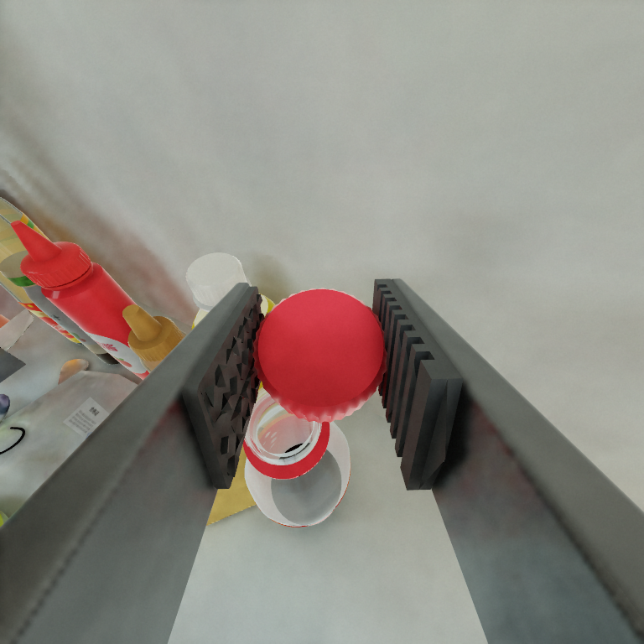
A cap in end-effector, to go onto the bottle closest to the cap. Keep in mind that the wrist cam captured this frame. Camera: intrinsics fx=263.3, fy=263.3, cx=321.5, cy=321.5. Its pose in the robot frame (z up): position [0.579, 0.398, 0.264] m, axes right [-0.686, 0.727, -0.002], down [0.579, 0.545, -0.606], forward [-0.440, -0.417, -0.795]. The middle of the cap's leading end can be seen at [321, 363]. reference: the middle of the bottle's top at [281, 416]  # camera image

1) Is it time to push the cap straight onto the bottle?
Not yet. Tilt the cap's rear end 3.0° right and 11.1° away from the camera, pivoting on its leading end. Move the cap 14.2 mm left and 3.9 mm towards the camera. Then push it straight on.
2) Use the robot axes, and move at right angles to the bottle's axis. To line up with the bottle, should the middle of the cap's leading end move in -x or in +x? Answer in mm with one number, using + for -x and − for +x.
-14.0
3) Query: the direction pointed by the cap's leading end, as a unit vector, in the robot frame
[-0.15, -0.13, -0.98]
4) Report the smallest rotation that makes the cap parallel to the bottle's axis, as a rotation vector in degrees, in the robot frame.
[8, -9, 0]
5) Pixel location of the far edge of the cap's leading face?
[310, 315]
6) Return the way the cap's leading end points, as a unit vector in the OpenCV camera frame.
[0.01, 0.44, 0.90]
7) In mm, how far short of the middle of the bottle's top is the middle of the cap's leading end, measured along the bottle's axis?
22.8 mm
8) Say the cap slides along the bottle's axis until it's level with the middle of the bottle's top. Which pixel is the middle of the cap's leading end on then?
[321, 395]
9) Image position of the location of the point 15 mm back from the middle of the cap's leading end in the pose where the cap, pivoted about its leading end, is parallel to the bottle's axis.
[321, 332]
